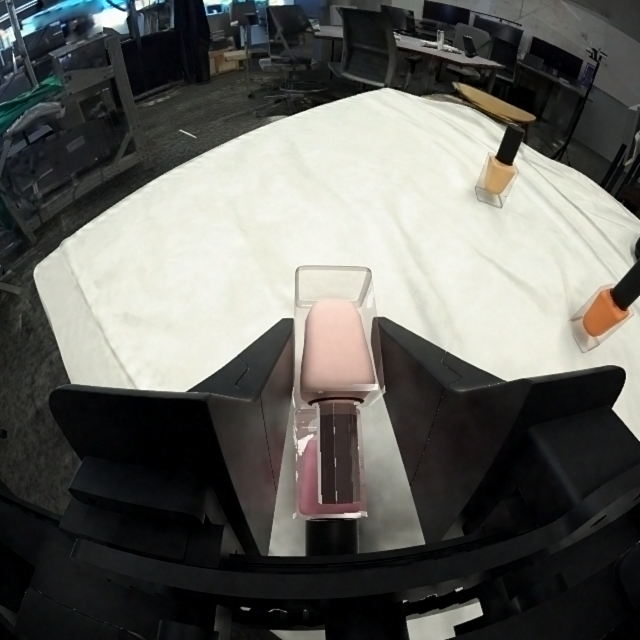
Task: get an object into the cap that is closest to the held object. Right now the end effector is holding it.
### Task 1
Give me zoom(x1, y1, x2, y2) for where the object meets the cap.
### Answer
zoom(240, 370, 460, 590)
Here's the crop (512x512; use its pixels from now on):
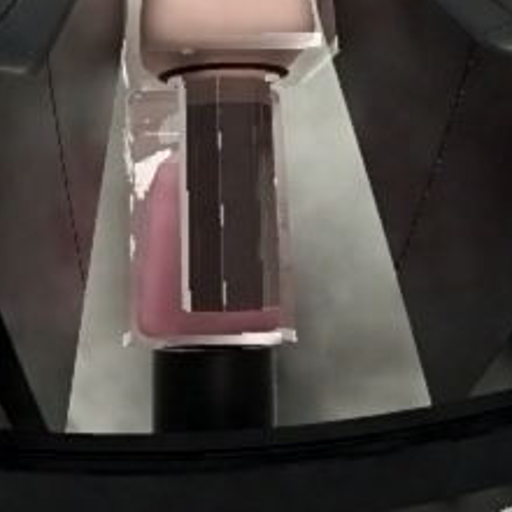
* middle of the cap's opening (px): [212, 346]
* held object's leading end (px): [231, 307]
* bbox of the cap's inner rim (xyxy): [161, 344, 265, 349]
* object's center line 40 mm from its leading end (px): [221, 21]
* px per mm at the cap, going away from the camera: 0.3
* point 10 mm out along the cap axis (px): [211, 278]
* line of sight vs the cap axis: 87.2°
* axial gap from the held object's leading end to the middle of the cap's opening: 5.6 mm
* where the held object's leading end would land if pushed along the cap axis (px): [232, 348]
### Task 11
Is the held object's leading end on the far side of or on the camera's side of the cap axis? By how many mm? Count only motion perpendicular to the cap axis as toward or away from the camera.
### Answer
Can't tell exactly from this view: probably between 14.0 mm to the camera's side and 15.0 mm to the far side. A closer look or another angle would help.
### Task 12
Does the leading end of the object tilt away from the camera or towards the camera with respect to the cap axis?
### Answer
away
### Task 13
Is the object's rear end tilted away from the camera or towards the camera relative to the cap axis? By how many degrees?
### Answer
towards, 7.1°
